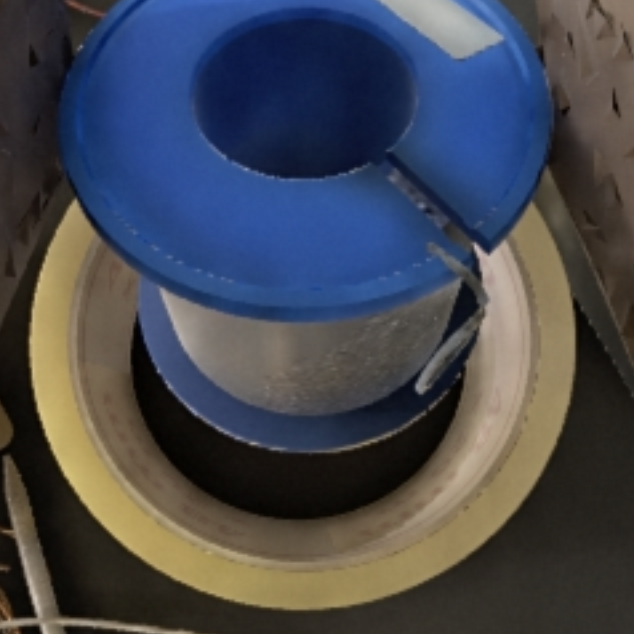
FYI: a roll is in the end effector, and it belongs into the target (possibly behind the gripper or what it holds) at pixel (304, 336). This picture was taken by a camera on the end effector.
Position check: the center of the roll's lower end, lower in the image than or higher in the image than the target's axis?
Higher
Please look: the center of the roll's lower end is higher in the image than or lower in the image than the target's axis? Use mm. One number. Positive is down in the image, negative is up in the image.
-5
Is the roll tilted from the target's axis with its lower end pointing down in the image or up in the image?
Down
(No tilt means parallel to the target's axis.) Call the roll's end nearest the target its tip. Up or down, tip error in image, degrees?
Down 19°
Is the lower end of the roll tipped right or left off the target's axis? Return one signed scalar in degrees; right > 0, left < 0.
+2
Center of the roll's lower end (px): (310,289)
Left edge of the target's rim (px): (76,330)
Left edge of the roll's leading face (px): (141,289)
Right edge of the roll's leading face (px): (480,280)
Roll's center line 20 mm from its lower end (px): (308,215)
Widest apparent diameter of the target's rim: 453 px
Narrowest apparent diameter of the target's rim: 438 px
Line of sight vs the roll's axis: 27 degrees
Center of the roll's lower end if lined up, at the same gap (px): (308,324)
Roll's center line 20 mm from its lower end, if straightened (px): (315,265)
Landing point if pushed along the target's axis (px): (307,307)
